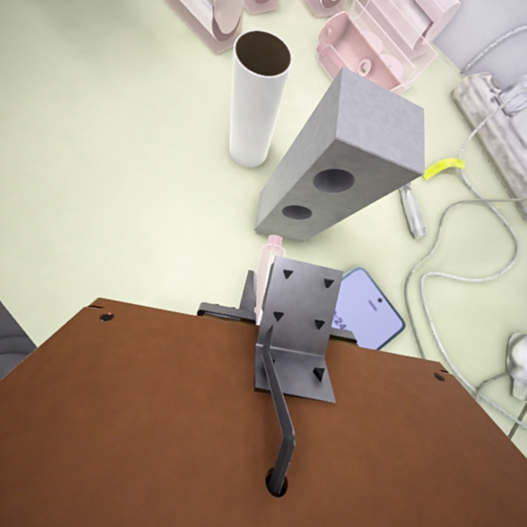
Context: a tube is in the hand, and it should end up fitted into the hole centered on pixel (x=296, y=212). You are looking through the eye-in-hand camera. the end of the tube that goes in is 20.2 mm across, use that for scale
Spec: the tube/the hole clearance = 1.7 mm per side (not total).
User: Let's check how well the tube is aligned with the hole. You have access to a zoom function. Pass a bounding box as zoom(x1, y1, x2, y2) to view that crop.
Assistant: zoom(220, 160, 350, 290)
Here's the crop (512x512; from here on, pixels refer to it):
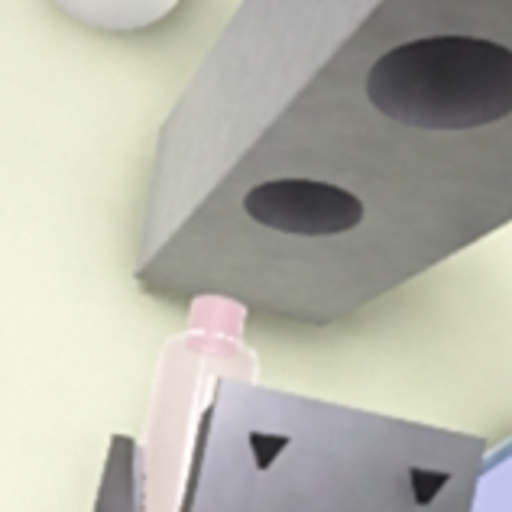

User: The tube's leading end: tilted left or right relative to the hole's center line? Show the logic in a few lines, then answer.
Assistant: Leading end at (219, 305)
30 mm back along its center line: (192, 448)
If it were straight, that would be at (197, 448)
The difference has a component of 5.3 px left
At about 5.12 px/mm, that's 5.3 / 5.12 = 1.0 mm
Its rear end leans asin(1.0 / 30) = 2° that way, so its leading end points right
Answer: right

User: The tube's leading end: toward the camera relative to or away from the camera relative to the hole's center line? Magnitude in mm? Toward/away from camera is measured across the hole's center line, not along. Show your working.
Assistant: Leading end at (219, 305), hole at (303, 208)
Gap along the axis ≈ 18.4 mm
Pushed straight in, it lands at (231, 222)
Its miss has a component of 22.3 px away from the camera
Scale that way ≈ 2.22 px/mm
Offset = 22.3 / 2.22 = 10.0 mm
Answer: 10.0 mm away

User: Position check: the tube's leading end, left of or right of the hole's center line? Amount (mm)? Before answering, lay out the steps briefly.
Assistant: Leading end at (219, 305), hole at (303, 208)
Gap along the axis ≈ 18.4 mm
Pushed straight in, it lands at (231, 222)
Its miss has a component of 68.8 px left
Scale that way ≈ 4.98 px/mm
Offset = 68.8 / 4.98 = 13.8 mm
Answer: 13.8 mm left
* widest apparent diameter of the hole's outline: 121 px
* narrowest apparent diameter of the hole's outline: 55 px
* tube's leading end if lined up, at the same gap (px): (291, 296)
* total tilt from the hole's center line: 2 degrees
